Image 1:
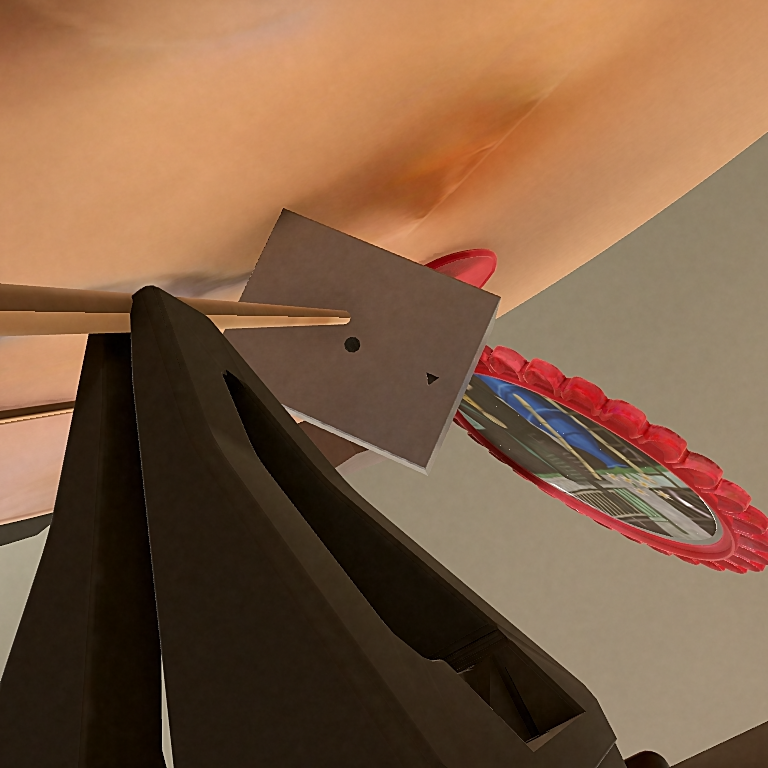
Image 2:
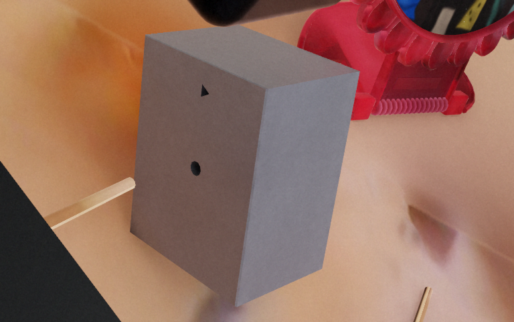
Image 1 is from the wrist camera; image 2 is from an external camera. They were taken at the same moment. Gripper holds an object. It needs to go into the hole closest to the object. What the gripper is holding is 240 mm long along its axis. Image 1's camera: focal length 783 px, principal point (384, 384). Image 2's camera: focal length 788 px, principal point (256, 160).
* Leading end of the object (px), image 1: (343, 317)
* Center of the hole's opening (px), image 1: (352, 344)
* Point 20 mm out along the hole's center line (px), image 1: (344, 330)
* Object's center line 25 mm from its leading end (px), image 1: (321, 316)
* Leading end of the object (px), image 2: (130, 183)
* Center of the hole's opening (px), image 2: (195, 168)
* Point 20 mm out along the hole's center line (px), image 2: (148, 181)
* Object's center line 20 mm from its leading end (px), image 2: (88, 203)
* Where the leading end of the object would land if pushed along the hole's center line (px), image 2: (189, 167)
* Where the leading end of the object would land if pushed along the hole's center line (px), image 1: (353, 335)
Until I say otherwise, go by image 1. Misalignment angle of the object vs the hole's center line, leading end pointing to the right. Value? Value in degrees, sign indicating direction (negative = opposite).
6
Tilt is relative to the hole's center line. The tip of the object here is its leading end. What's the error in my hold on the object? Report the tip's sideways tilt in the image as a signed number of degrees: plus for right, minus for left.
6°
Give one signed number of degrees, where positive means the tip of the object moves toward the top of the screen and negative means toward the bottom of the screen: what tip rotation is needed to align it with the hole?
-13
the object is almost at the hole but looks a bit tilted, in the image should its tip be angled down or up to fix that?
its tip should be angled down.
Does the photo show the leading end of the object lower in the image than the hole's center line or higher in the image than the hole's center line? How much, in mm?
Higher, 2.9 mm
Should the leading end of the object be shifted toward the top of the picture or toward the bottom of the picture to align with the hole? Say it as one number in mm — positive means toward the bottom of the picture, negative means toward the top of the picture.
2.9
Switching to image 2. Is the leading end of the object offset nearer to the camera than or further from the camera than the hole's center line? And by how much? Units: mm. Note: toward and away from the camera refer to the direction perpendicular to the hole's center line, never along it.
Further, 2.8 mm
